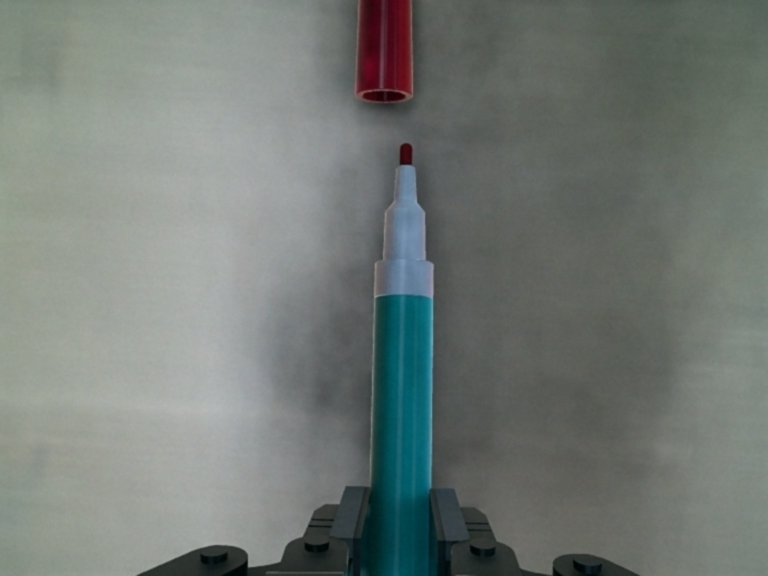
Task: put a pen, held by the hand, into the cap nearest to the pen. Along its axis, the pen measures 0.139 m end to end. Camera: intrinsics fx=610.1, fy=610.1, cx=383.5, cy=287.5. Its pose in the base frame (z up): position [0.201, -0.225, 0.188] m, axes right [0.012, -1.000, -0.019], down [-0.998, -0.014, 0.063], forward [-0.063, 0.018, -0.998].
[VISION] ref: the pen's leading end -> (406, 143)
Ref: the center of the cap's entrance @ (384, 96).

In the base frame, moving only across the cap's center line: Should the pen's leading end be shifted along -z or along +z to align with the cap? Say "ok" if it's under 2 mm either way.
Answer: -z

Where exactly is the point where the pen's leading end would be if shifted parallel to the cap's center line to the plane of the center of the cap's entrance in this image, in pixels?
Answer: (407, 91)

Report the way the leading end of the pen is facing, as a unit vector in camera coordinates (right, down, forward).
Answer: [0.02, -0.99, 0.14]

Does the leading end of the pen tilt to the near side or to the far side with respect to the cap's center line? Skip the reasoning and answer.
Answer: far side

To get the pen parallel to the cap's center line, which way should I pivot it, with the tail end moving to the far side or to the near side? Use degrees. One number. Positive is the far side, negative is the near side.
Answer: 12.1

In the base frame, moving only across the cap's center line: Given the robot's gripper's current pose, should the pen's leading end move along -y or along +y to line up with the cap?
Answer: +y

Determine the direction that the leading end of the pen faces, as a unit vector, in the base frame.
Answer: [0.98, -0.01, -0.20]

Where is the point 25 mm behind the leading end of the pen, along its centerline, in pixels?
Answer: (404, 230)

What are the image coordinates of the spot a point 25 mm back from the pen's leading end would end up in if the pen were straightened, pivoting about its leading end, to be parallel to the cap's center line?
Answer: (404, 233)

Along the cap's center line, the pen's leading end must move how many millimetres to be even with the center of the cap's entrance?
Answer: 14.5 mm

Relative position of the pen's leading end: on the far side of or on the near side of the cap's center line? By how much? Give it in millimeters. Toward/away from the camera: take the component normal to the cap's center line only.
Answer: 6.1 mm to the near side

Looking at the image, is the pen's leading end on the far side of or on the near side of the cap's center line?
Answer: near side

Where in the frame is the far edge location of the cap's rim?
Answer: (384, 101)

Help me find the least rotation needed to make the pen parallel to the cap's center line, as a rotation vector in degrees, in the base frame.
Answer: [0, -12, 0]

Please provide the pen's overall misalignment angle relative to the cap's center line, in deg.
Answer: 12.1
